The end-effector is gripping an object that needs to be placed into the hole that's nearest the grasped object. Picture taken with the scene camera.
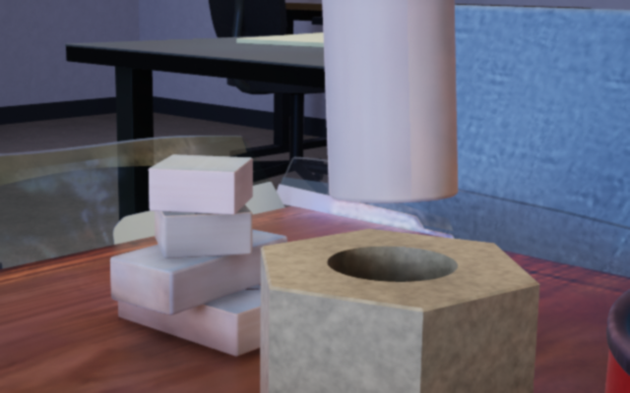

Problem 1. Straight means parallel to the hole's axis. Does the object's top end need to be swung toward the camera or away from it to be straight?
The top end needs to be swung toward the camera.
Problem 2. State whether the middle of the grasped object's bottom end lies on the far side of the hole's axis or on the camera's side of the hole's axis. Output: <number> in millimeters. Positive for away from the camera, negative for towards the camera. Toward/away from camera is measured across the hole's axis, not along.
0.0
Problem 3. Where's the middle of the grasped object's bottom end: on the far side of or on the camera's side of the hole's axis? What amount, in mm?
0.0 mm
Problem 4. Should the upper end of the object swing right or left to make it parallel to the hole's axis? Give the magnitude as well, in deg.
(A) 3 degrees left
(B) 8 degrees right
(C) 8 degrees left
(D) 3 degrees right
D
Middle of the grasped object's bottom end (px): (393, 195)
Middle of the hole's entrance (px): (392, 262)
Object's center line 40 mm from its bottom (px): (389, 23)
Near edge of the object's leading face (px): (392, 203)
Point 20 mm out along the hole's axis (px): (394, 180)
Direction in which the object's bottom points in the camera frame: [0.03, 0.99, 0.12]
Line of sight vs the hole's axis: 74 degrees
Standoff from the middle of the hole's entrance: 16.4 mm
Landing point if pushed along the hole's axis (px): (391, 262)
